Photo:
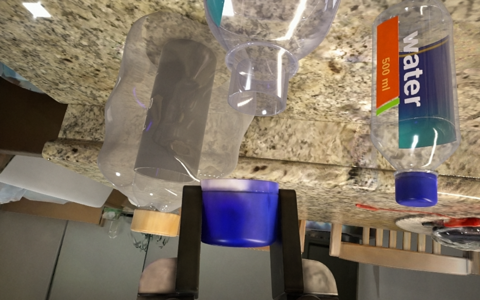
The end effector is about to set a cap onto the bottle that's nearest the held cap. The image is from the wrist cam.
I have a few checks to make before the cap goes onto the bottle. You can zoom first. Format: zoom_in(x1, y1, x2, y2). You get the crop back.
zoom_in(140, 30, 410, 300)
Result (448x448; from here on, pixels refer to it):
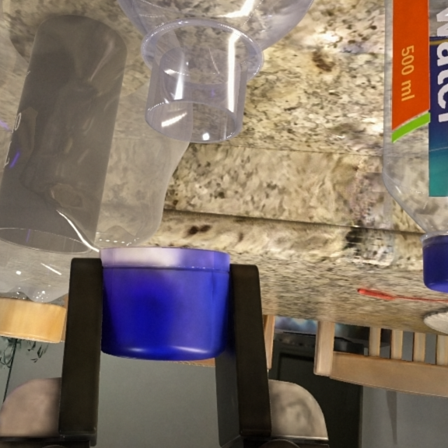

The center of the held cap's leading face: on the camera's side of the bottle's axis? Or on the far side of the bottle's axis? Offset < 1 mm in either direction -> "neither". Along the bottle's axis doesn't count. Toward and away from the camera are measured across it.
Camera's side

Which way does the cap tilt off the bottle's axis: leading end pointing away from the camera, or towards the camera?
Towards

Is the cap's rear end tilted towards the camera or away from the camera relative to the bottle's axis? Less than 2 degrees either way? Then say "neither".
Away

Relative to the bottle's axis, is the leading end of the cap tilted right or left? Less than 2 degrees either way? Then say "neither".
Left

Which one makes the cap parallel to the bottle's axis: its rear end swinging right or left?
Left
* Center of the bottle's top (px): (193, 122)
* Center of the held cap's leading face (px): (164, 252)
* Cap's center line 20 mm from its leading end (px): (161, 339)
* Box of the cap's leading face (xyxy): [98, 246, 229, 257]
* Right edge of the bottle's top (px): (242, 129)
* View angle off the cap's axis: 85 degrees
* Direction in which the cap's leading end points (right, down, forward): [0.03, -0.98, 0.18]
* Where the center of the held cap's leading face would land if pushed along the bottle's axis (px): (182, 118)
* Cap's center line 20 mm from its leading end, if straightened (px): (152, 339)
